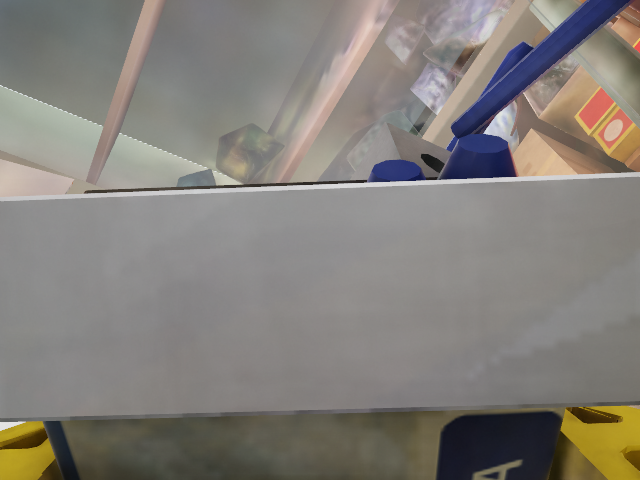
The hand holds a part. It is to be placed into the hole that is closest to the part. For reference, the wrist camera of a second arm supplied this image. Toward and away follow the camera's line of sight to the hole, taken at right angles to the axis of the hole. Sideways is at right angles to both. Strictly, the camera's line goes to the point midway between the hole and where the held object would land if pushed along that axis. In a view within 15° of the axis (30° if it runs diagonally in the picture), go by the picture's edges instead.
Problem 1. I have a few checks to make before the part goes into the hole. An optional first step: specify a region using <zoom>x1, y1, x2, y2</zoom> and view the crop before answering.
<zoom>350, 30, 520, 200</zoom>
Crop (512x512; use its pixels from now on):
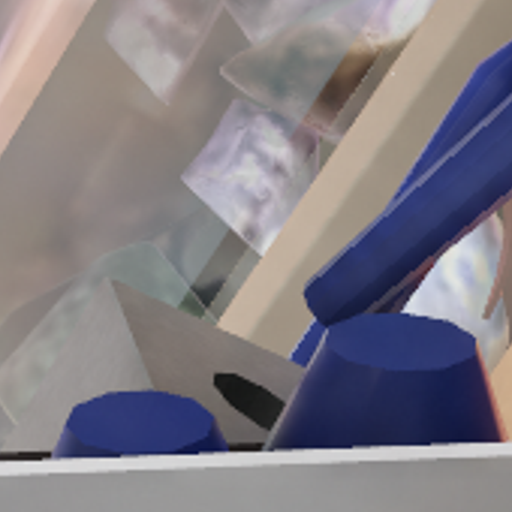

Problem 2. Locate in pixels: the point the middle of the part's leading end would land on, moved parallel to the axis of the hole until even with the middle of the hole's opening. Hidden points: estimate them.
(267,397)

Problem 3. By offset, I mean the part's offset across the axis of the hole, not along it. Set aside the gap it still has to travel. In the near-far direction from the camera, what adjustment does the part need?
Move it nearer the camera.

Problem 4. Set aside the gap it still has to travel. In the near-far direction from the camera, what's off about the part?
It's too far from the camera.

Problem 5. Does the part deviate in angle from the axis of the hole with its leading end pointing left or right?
Left

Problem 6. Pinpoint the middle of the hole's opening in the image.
(261,405)

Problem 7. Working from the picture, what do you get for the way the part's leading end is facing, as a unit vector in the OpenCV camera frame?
[-0.52, 0.46, 0.72]

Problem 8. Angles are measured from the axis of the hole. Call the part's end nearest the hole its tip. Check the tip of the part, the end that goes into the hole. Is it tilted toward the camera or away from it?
Away from it

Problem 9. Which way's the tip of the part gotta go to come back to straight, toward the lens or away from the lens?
Toward

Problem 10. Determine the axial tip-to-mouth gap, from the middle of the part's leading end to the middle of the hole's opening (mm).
13 mm

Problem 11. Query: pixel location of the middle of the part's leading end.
(328,306)

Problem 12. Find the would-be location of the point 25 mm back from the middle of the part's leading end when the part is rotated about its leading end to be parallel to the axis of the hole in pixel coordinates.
(451,122)

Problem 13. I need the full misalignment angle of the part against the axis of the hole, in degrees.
22 degrees
